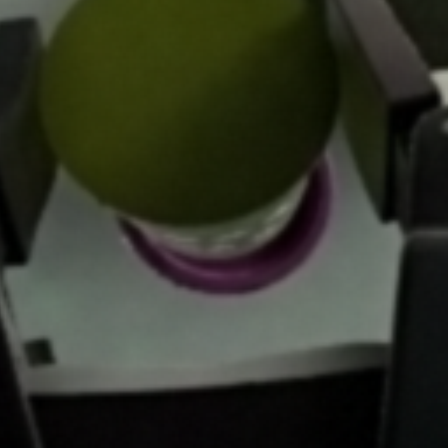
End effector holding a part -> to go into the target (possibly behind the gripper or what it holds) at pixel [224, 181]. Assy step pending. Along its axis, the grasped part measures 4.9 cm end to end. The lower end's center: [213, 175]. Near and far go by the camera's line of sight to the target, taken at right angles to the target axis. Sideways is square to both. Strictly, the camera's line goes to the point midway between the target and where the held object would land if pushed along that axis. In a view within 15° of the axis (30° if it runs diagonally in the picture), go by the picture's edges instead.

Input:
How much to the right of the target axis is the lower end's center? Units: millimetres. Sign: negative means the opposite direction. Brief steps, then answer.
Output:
Lower end at [213, 175], target at [224, 181]
Gap along the axis ≈ 6.9 mm
Pushed straight in, it lands at [209, 182]
Its miss has a component of 12.7 px to the left
Scale that way ≈ 4.57 px/mm
Offset = 12.7 / 4.57 = 2.8 mm
=> -2.8
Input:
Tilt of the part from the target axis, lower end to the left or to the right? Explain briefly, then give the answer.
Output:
Lower end at [213, 175]
30 mm back along its center line: [206, 122]
If it were straight, that would be at [237, 136]
The difference has a component of 33.2 px to the left
At about 5.73 px/mm, that's 33.2 / 5.73 = 5.8 mm
Its rear end leans asin(5.8 / 30) = 11° that way, so its lower end points to the right
=> Right
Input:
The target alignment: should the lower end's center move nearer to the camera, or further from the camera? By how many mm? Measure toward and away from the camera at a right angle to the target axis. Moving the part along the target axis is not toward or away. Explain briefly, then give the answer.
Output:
Lower end at [213, 175], target at [224, 181]
Gap along the axis ≈ 6.9 mm
Pushed straight in, it lands at [209, 182]
Its miss has a component of 9.0 px nearer to the camera
Scale that way ≈ 4.38 px/mm
Offset = 9.0 / 4.38 = 2.1 mm
=> Further, 2.1 mm
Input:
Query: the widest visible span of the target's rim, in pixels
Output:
193 px
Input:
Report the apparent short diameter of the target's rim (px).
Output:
183 px
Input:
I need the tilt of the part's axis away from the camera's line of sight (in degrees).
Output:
18°
